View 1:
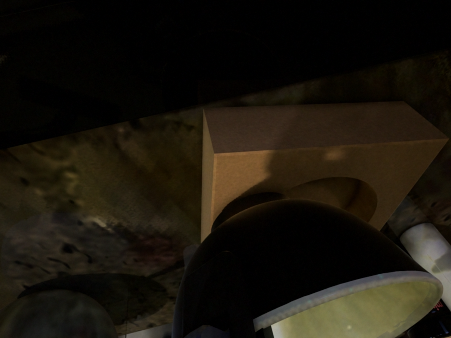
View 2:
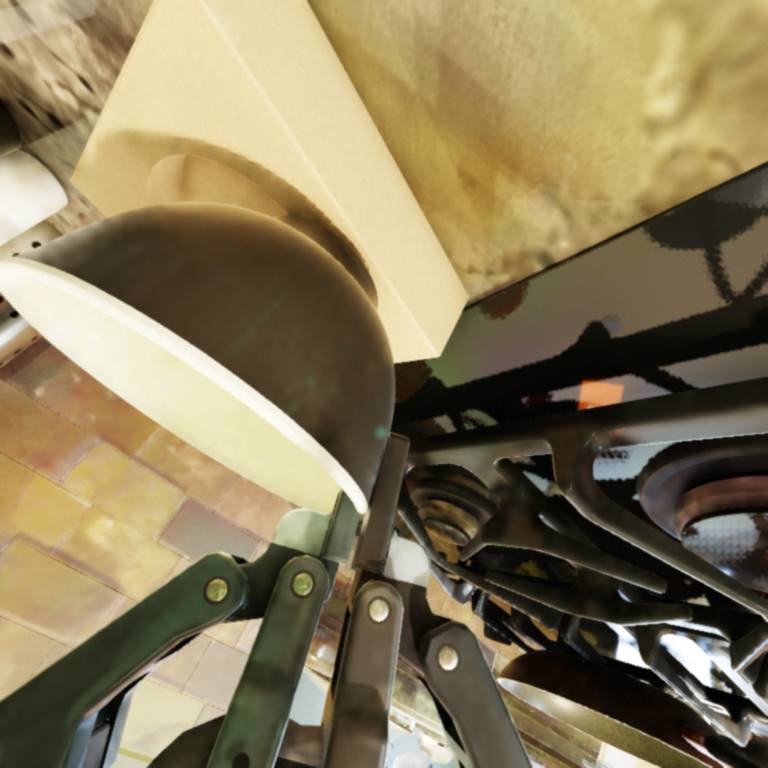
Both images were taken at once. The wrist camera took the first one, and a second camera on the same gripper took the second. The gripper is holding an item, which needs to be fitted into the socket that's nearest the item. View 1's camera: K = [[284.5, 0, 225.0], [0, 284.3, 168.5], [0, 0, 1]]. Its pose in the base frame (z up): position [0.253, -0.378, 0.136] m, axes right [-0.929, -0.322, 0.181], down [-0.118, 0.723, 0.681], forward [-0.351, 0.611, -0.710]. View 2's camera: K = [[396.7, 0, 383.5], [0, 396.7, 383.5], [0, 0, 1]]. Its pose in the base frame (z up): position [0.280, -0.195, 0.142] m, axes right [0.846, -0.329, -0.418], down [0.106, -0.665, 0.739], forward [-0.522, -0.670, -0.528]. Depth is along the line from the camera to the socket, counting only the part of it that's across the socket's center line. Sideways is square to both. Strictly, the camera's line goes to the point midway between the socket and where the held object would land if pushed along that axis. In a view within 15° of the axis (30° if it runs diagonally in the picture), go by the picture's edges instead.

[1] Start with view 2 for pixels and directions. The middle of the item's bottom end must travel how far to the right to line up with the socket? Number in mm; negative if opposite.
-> -23.8
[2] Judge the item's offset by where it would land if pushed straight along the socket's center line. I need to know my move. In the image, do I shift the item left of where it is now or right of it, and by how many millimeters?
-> Left of it, 23.8 mm
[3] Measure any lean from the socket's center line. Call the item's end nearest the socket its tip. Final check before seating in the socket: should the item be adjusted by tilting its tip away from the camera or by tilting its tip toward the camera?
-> It should be adjusted by tilting its tip 5° away from the camera.
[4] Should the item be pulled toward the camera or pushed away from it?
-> pushed
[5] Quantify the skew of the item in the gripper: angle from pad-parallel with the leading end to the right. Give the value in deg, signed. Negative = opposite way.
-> +13
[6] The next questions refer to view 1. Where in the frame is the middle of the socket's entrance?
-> [309, 226]
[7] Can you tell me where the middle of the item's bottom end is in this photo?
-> [253, 223]
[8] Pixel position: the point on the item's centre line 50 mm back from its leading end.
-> [291, 310]
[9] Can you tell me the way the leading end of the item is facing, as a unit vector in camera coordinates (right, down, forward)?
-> [-0.27, -0.65, 0.72]
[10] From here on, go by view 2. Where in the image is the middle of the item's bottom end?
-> [317, 277]
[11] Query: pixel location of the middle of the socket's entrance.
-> [241, 266]
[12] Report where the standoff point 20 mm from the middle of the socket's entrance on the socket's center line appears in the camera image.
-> [211, 295]
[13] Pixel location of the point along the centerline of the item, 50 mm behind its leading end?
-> [234, 378]
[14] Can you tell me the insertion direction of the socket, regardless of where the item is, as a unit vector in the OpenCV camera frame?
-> [0.42, -0.74, 0.53]
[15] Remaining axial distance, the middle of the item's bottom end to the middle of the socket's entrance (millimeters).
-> 4.2 mm
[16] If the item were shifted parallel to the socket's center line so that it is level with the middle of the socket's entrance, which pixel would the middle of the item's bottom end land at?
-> [323, 271]
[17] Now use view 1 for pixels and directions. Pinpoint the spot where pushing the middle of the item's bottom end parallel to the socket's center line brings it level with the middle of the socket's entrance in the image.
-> [252, 218]
